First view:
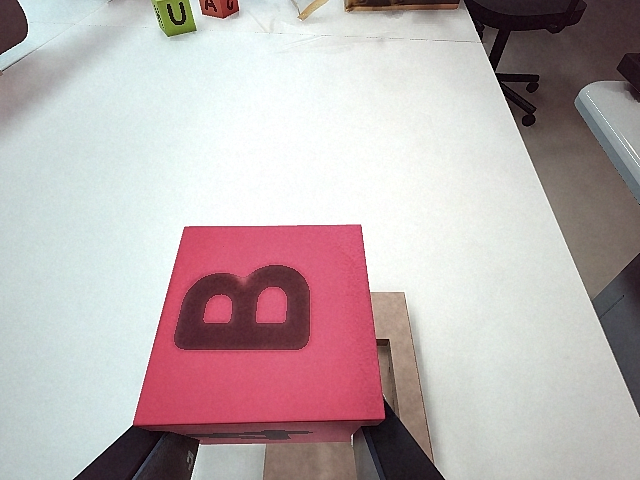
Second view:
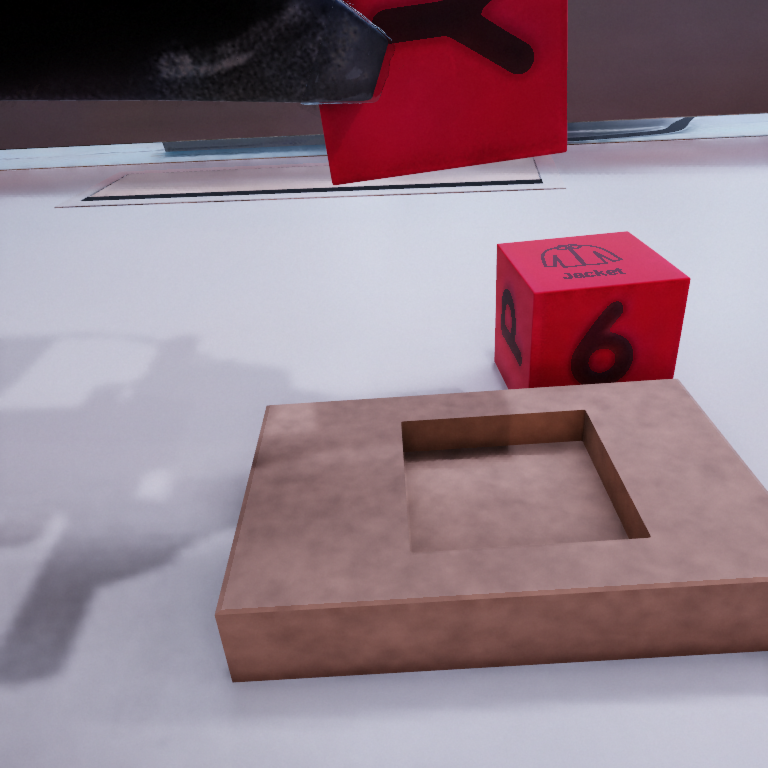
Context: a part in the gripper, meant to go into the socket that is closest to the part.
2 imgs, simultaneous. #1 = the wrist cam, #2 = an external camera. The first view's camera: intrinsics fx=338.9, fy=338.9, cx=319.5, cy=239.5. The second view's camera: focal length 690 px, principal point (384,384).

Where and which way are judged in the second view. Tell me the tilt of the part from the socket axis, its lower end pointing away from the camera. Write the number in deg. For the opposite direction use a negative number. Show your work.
If it were straight, the part would be seen about 79° from end-on
It's seen about 78° from end-on
Its top leans 79 - 78 = 1° nearer to the camera, so its lower end points further from the camera
=> 1
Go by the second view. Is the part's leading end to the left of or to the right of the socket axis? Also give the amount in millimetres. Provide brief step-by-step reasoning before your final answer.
Lower end at (436,145), socket at (509,471)
Gap along the axis ≈ 79.3 mm
Pushed straight in, it lands at (443,418)
Its miss has a component of 65.3 px to the left
Scale that way ≈ 3.56 px/mm
Offset = 65.3 / 3.56 = 18.3 mm
=> 18.3 mm left
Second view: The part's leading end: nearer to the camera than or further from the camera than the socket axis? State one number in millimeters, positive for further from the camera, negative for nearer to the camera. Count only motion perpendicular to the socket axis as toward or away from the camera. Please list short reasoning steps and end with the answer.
The second view: lower end at (436,145), socket at (509,471)
The first view: lower end at (283,363), socket at (346,385)
Let g be the gap along the axis, d the offset away from the second view's camera, and s the offset to the right in the second view
s ≈ -18.3 mm
In the second view it looks 78.2 mm out along the axis: 0.8 g + 0.6 d + 0.04 s = 78.2
In the first view it looks -23.7 mm across the axis (right is positive): -0.99 d - 0.11 s = -23.7
Solving: g = 79.2 mm, d = 26.0 mm
=> 26.0
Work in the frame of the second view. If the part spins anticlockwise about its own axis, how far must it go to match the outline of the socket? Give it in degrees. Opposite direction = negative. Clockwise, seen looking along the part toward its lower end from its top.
-1
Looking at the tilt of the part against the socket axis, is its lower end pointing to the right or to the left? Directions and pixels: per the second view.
right
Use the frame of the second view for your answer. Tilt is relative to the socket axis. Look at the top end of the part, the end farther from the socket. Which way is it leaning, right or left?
Left
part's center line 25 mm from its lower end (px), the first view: (277,340)
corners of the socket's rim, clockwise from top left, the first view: (299,338), (389,338), (403,441), (295,440)
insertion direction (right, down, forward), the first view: [0.01, 0.63, 0.78]
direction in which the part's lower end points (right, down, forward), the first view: [-0.01, 0.58, 0.82]
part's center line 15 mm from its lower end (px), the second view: (430,78)
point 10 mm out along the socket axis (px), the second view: (510,440)
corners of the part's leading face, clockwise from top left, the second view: (336,139), (517,113), (567,152), (332,186)
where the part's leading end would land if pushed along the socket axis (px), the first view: (296,413)
